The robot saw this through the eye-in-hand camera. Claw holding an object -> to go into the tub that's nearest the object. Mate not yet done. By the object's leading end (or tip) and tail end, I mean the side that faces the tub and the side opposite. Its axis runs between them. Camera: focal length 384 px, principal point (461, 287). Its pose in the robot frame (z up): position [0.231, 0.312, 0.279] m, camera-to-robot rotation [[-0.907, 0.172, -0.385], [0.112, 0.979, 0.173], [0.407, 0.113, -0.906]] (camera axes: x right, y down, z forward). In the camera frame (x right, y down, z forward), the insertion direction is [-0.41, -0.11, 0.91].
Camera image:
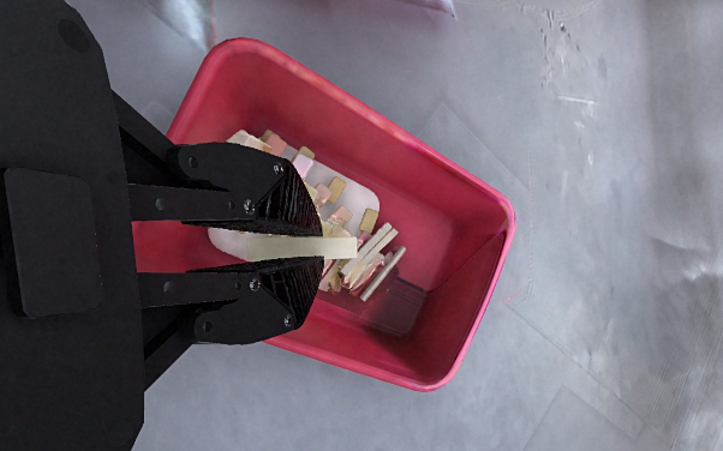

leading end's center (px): (304, 248)
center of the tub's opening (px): (354, 239)
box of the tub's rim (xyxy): [107, 32, 520, 390]
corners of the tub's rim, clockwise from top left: (233, 32), (520, 212), (442, 390), (107, 279)
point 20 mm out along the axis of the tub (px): (360, 239)
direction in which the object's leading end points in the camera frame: [-0.42, -0.08, 0.91]
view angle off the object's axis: 2.6°
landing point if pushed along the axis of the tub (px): (304, 248)

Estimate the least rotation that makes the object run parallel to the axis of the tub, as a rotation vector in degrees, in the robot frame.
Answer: [-2, 1, 0]

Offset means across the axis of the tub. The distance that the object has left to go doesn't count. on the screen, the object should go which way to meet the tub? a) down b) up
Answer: b

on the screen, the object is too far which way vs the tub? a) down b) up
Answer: a

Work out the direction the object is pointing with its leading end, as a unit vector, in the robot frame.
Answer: [0.01, 0.03, -1.00]

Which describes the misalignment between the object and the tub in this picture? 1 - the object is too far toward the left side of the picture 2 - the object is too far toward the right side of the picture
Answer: 1

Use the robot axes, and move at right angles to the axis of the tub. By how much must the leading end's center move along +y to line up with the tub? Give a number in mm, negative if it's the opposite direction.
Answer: -2
